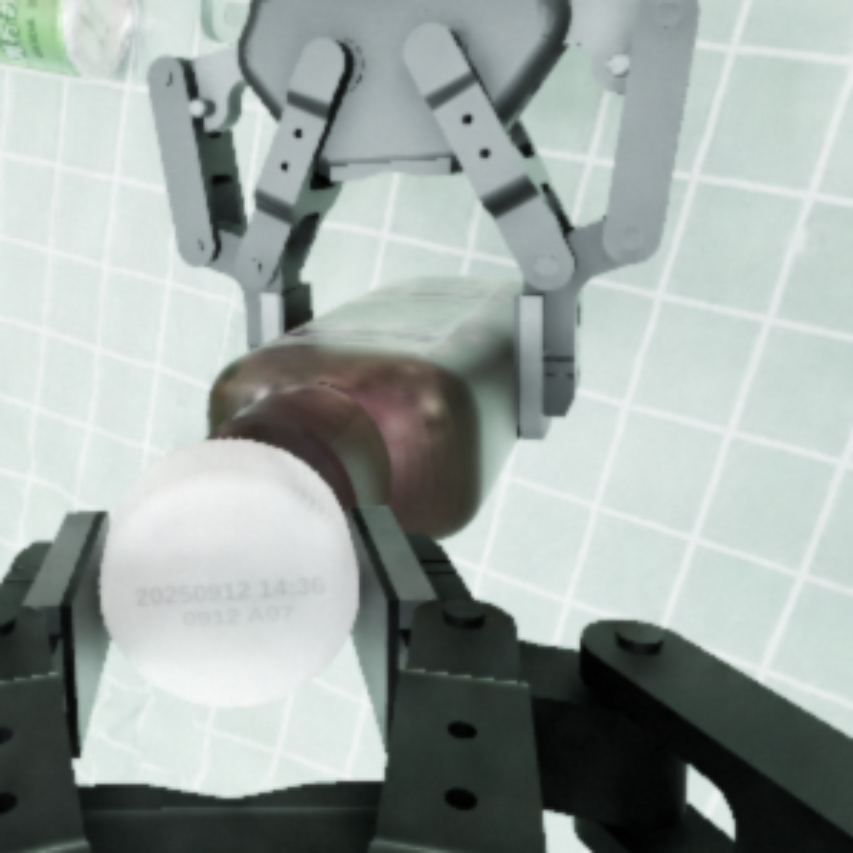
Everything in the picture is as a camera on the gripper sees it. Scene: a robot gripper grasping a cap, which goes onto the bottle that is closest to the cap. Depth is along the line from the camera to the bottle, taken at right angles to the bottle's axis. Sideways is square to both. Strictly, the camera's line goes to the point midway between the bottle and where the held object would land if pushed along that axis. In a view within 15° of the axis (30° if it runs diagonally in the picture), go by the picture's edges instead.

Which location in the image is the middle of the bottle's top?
(269, 503)
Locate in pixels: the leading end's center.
(228, 550)
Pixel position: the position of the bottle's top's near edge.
(330, 448)
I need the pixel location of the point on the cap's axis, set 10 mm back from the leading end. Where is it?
(228, 581)
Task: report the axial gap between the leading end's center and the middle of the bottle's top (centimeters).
1.58
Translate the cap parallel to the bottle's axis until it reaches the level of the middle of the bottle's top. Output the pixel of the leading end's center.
(265, 516)
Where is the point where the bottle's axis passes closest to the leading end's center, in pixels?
(231, 536)
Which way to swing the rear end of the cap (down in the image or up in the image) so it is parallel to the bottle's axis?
Up
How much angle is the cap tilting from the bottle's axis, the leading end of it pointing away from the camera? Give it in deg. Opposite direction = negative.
+17
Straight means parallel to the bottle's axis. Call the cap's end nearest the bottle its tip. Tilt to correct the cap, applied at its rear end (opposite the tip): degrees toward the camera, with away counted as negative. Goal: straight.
-17°
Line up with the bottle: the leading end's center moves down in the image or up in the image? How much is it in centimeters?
0.14 cm up
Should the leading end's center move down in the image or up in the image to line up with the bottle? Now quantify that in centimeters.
0.14 cm up
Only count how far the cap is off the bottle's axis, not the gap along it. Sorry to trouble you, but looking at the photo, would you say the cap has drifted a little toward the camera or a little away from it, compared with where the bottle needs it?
away
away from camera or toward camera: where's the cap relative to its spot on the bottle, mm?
away from camera, 2.4 mm
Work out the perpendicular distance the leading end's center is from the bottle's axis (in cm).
0.28
